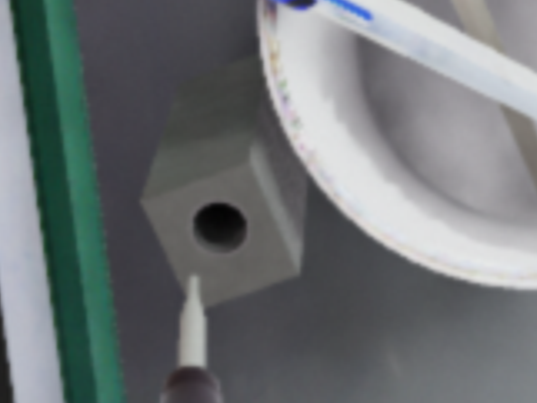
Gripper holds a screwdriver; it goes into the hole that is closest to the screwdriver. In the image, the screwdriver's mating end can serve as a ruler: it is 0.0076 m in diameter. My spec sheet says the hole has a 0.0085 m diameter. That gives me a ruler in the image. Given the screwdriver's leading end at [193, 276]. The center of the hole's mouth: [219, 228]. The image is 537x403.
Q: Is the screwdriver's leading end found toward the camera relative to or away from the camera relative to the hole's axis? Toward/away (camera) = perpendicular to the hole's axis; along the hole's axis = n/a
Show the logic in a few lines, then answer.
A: Leading end at [193, 276], hole at [219, 228]
Gap along the axis ≈ 11.0 mm
Pushed straight in, it lands at [200, 246]
Its miss has a component of 21.7 px away from the camera
Scale that way ≈ 6.06 px/mm
Offset = 21.7 / 6.06 = 3.6 mm
So: away
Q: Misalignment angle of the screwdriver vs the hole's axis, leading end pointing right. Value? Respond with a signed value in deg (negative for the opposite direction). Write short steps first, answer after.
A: Leading end at [193, 276]
30 mm back along its center line: [191, 371]
If it were straight, that would be at [171, 373]
The difference has a component of 19.6 px right
At about 7.81 px/mm, that's 19.6 / 7.81 = 2.5 mm
Its tail end leans asin(2.5 / 30) = 5° that way, so its leading end points left
So: -5
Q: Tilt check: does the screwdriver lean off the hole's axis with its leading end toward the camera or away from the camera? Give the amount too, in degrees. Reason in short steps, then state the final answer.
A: If it were straight, the screwdriver would be seen about 25° from end-on
It's seen about 24° from end-on
Its tail end leans 25 - 24 = 1° toward the camera, so its leading end points away from the camera
So: 1° away
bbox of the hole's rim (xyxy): [191, 202, 247, 253]
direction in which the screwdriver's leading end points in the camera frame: [-0.06, -0.45, 0.89]
